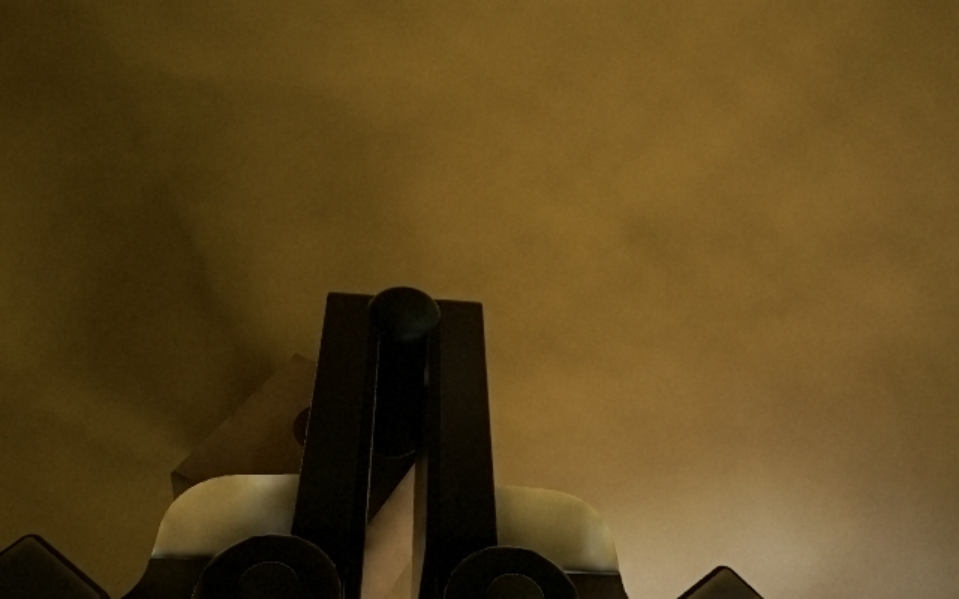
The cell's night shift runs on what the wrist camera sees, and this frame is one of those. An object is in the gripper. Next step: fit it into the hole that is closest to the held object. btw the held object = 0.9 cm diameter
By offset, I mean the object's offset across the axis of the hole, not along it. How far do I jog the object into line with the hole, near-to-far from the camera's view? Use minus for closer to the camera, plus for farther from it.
+2.6 mm

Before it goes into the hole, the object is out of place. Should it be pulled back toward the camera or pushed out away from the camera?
Pushed out

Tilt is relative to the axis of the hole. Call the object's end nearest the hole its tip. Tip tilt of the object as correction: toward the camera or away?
As correction, the tip should be tilted 2.5° toward the camera.

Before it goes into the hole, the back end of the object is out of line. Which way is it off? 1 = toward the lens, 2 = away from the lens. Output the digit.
1

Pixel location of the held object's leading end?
[391, 437]

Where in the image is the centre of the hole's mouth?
[328, 427]

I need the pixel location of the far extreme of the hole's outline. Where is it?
[331, 402]

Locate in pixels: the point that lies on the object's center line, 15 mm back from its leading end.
[399, 361]

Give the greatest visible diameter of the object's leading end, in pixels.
65

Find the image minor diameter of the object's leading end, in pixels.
50

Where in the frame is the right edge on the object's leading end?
[424, 439]

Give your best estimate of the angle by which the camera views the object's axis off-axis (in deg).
39.7

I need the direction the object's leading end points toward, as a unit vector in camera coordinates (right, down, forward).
[-0.13, 0.75, 0.65]

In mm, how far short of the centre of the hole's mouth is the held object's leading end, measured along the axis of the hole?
1.3 mm

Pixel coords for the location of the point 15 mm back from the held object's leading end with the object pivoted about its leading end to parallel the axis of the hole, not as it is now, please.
[399, 357]

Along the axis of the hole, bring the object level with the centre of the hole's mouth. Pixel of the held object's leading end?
[391, 444]
